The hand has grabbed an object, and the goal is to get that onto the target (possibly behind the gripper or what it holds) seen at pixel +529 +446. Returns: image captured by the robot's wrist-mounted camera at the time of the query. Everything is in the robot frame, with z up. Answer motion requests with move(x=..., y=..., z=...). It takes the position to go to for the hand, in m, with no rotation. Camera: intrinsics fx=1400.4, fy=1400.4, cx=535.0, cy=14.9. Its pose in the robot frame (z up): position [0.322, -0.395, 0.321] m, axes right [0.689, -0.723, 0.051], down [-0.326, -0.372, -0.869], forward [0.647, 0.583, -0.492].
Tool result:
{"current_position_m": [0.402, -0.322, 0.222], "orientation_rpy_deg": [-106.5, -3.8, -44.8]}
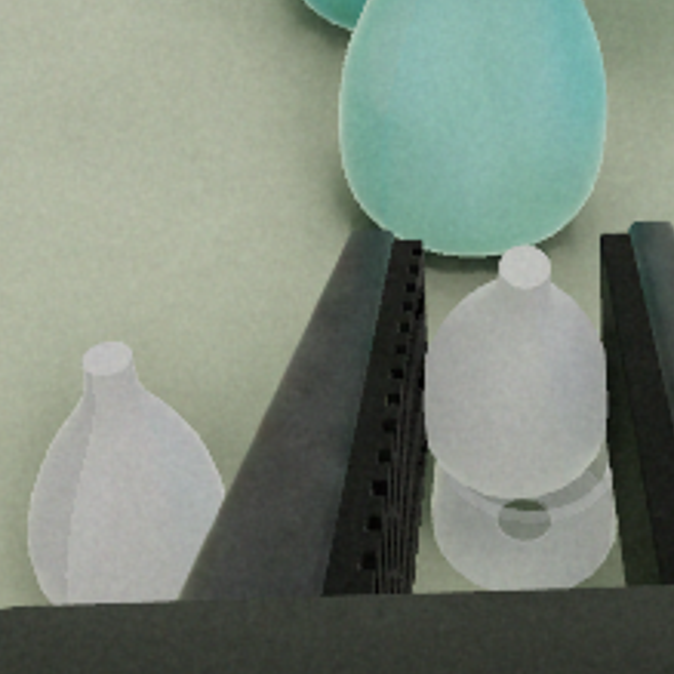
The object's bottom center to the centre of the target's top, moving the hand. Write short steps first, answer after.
Now at [0.402, -0.322, 0.222]
Move by [0.001, -0.002, -0.005]
x: 0.402 + 0.001 = 0.403
y: -0.322 - 0.002 = -0.324
z: 0.222 - 0.005 = 0.217
So: move(x=0.403, y=-0.324, z=0.217)
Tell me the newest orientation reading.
[-106.5, -3.8, -44.8]
